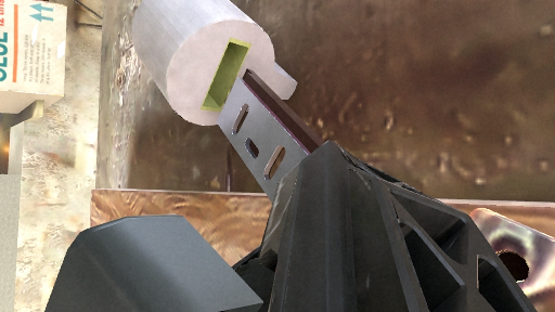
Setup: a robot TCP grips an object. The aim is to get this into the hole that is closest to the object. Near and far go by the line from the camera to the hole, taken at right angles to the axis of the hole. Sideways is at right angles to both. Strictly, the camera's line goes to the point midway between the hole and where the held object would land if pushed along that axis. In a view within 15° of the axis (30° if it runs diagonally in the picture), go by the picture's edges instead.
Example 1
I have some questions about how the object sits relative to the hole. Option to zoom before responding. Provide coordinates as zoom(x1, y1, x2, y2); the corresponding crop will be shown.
zoom(140, 0, 390, 250)
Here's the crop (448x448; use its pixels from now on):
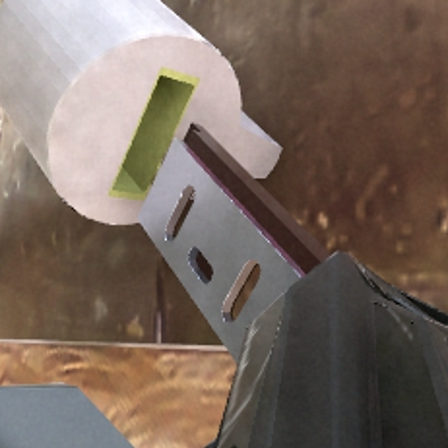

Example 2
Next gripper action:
Tilt the object's back end 7.5° further from the camera, pivoting on its leading end. Roll it 2.4° anticlockwise, as seen from its back end. Shift the object 2 mm to the right. Then push it straight in.

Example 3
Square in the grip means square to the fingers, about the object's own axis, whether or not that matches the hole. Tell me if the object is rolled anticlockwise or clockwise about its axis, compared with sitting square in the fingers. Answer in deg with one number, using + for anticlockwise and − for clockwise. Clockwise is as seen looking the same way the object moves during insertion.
+1.2

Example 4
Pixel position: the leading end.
(168, 172)

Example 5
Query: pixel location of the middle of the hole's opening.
(151, 138)

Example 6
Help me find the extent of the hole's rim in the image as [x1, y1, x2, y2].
[110, 74, 195, 194]

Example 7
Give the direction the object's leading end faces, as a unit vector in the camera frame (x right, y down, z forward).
[-0.47, -0.58, 0.67]

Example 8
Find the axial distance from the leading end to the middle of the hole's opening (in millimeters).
10 mm

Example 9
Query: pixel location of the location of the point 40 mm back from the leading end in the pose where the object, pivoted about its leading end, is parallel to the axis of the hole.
(277, 300)

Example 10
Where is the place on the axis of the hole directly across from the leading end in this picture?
(174, 164)

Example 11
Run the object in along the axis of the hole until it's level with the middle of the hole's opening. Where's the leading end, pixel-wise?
(145, 146)
